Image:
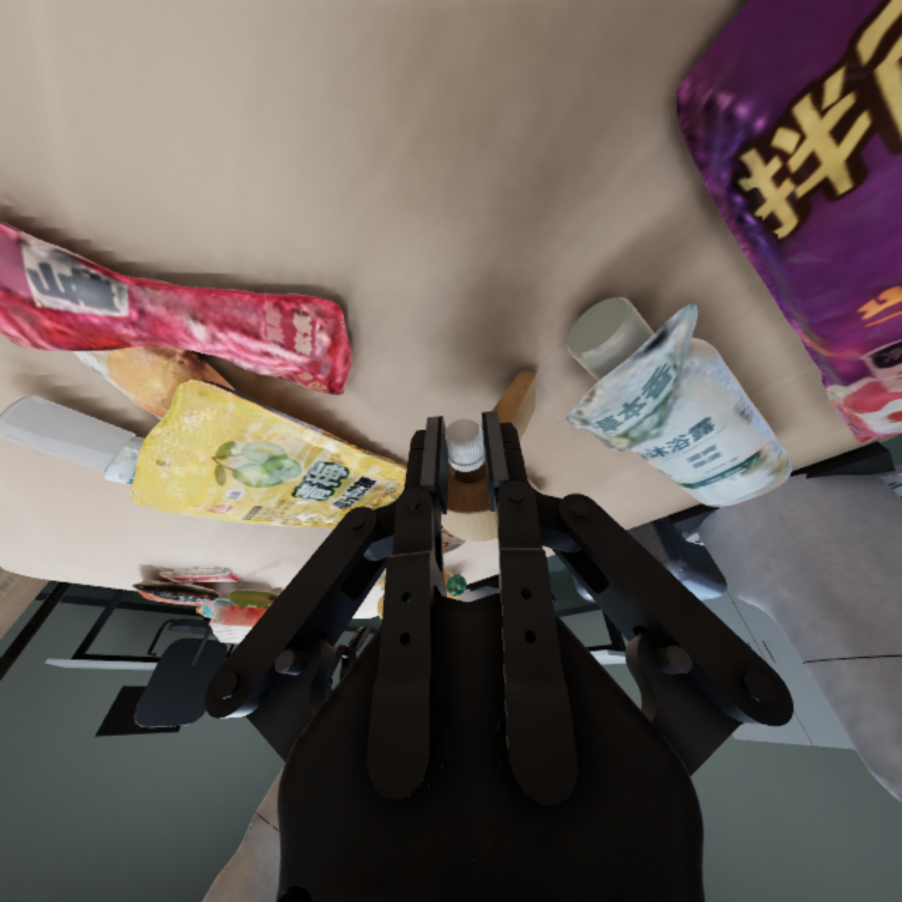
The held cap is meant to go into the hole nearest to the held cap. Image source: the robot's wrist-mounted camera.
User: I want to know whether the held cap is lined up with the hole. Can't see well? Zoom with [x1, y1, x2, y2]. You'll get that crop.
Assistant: [420, 410, 570, 560]
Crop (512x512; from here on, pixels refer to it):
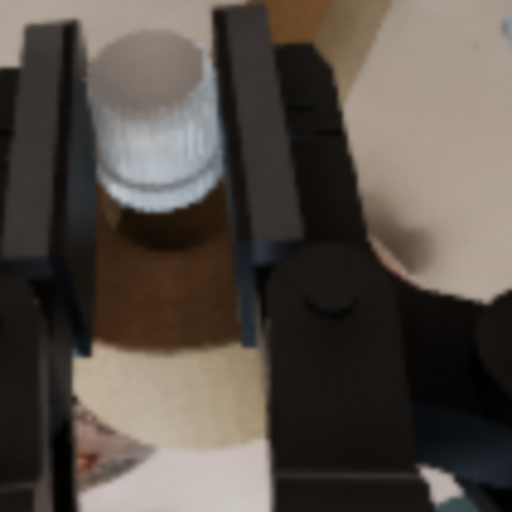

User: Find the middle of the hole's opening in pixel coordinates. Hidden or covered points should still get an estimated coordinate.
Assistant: (174, 190)

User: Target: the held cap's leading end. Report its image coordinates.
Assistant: (161, 161)

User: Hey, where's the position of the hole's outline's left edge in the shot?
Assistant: (103, 206)

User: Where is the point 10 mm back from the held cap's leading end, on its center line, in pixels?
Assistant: (155, 111)

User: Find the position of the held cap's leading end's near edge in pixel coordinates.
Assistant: (173, 213)

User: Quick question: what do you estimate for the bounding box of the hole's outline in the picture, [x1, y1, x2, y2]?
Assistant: [103, 134, 245, 251]

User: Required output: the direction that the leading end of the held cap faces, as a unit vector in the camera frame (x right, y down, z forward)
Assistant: [0.12, 0.66, 0.74]

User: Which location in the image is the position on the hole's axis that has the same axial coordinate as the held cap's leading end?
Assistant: (159, 126)

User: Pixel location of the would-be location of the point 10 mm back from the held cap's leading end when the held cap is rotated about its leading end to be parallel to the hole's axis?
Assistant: (150, 114)

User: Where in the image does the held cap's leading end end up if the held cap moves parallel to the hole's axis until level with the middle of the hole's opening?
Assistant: (176, 224)

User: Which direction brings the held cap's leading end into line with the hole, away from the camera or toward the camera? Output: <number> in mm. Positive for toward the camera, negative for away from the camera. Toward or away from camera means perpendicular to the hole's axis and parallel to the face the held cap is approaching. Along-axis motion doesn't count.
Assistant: -6
